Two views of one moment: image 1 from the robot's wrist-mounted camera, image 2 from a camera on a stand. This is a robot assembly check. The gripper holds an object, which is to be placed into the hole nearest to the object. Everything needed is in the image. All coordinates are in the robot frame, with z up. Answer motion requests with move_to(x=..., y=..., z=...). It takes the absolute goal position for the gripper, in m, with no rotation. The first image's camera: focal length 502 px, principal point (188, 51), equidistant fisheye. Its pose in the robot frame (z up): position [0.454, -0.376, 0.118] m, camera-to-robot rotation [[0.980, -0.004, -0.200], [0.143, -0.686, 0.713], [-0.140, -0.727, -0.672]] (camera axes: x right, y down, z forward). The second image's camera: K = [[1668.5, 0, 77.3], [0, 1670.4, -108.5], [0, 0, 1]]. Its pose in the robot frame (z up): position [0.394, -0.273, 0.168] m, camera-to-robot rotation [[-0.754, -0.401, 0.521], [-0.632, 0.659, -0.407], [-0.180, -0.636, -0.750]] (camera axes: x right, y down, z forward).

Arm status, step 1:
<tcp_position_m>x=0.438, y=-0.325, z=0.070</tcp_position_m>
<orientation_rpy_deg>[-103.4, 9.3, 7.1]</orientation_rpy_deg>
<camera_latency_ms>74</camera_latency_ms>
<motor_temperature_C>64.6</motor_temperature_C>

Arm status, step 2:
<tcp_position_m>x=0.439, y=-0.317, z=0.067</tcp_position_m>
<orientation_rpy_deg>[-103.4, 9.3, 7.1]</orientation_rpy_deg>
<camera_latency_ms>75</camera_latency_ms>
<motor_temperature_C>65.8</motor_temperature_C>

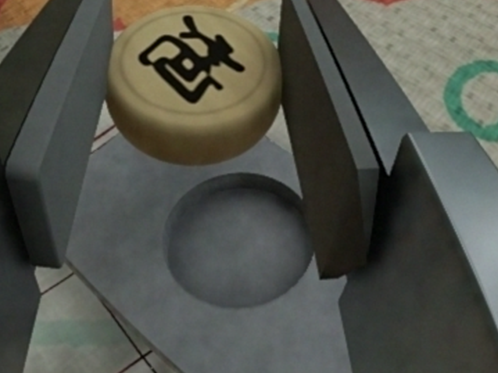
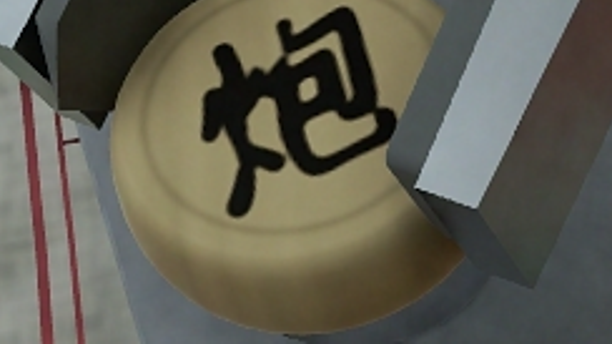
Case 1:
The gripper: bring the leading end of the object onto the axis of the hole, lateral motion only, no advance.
move_to(x=0.446, y=-0.329, z=0.067)

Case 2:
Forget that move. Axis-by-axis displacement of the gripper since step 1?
x=0.001, y=0.008, z=-0.003

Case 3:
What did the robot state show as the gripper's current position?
x=0.439, y=-0.317, z=0.067
